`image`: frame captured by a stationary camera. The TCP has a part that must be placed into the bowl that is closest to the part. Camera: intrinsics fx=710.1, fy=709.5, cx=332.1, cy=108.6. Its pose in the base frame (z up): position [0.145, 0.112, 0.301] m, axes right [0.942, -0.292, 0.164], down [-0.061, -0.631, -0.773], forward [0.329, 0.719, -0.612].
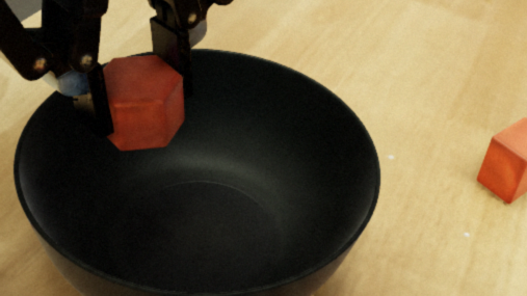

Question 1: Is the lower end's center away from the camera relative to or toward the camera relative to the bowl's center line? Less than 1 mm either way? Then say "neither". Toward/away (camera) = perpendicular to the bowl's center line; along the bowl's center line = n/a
away
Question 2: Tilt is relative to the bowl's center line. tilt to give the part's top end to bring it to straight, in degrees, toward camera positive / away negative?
-2°
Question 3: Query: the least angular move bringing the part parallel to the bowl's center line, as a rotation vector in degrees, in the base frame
[-1, 4, 0]
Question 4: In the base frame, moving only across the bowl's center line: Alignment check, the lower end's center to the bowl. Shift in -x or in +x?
+x
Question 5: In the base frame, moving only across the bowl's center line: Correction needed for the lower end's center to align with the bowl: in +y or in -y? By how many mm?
-y, 12 mm
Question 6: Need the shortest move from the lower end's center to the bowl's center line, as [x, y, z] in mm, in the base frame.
[29.2, -12.2, 0.0]
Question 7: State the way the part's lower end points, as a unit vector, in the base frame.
[0.06, 0.02, -1.00]
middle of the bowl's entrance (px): (206, 148)
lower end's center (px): (141, 125)
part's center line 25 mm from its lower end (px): (138, 84)
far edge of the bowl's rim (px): (205, 50)
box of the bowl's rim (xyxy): [18, 50, 376, 292]
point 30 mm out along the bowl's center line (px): (210, 100)
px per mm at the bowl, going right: 2.1
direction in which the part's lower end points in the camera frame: [-0.11, 0.76, 0.65]
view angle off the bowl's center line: 48°
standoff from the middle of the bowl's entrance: 7 mm
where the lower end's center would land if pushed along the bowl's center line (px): (141, 136)
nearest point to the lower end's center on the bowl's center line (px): (207, 137)
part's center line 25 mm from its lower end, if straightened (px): (141, 83)
